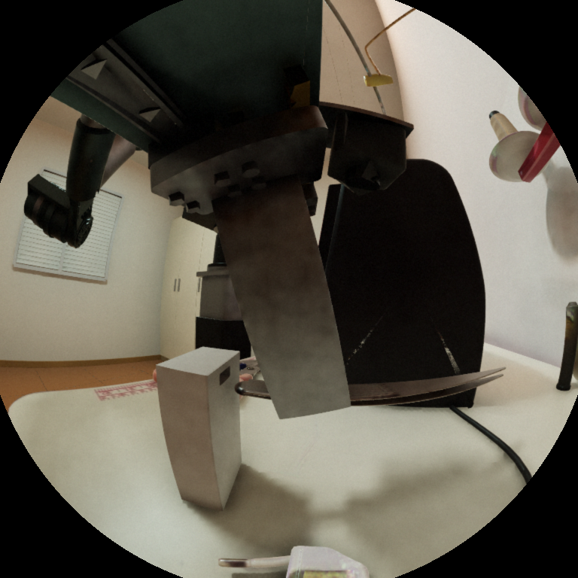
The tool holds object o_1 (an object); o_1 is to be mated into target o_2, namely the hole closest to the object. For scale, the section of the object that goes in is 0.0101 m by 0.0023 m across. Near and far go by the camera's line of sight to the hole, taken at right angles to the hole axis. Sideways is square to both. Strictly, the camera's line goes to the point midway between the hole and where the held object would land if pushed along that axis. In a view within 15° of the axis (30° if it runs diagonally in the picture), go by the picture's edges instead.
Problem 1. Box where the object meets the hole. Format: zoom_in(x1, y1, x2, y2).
zoom_in(180, 340, 280, 440)
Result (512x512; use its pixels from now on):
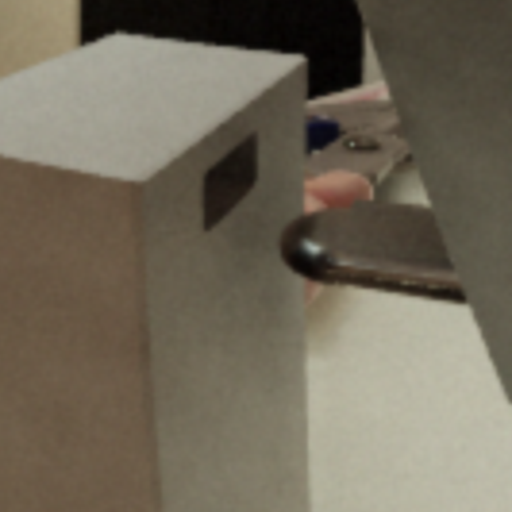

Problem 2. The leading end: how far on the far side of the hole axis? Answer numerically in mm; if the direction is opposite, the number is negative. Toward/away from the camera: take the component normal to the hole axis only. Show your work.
Leading end at (281, 232), hole at (231, 180)
Gap along the axis ≈ 2.5 mm
Pushed straight in, it lands at (249, 228)
Its miss has a component of 23.1 px away from the camera
Scale that way ≈ 3.95 px/mm
Offset = 23.1 / 3.95 = 5.8 mm
=> 5.8

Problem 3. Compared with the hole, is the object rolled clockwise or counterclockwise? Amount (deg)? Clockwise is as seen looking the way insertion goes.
12 degrees counterclockwise
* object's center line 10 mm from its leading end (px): (412, 250)
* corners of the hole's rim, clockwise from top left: (202, 175), (257, 128), (257, 184), (203, 238)
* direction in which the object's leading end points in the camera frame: [-1.00, -0.07, 0.04]
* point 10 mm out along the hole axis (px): (368, 197)
